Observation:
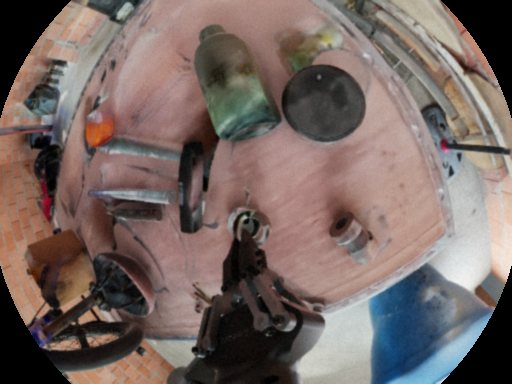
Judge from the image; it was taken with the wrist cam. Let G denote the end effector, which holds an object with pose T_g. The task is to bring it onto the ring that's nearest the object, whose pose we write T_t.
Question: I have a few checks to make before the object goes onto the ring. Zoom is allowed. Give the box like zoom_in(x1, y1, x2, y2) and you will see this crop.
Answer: zoom_in(190, 180, 290, 280)
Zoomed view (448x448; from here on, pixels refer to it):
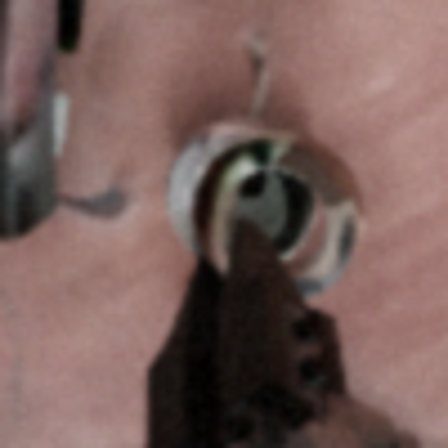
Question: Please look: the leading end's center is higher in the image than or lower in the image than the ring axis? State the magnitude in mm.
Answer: higher, 2.1 mm
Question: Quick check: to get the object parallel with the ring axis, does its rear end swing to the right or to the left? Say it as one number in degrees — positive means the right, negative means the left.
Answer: 1
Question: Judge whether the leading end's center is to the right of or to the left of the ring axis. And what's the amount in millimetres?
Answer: right, 14.0 mm
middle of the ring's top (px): (235, 204)
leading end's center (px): (285, 210)
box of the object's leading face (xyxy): [208, 130, 365, 286]
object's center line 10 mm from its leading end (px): (272, 223)
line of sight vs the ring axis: 29°
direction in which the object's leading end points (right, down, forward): [0.27, -0.10, 0.96]
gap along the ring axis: 5.5 mm
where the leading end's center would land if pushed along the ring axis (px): (291, 201)
